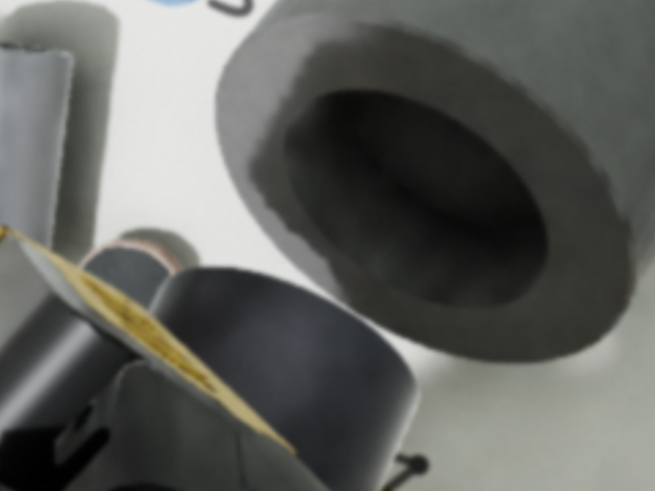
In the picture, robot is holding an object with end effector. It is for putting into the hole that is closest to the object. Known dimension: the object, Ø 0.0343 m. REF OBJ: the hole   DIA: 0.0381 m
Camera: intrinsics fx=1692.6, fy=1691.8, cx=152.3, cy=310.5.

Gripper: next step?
Tilt the object's back end 9° left and 5° toward the camera, pivoting on its leading end. Move the object 2.4 mm right. Then guide it straight in.
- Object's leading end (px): (287, 347)
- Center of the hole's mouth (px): (411, 203)
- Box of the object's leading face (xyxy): [161, 263, 420, 423]
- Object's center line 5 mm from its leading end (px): (271, 381)
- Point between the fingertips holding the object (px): (207, 431)
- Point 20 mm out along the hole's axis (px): (336, 310)
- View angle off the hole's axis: 54°
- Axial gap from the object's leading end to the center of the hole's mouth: 28.4 mm
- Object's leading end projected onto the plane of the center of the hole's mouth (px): (396, 193)
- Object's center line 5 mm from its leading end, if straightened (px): (267, 376)
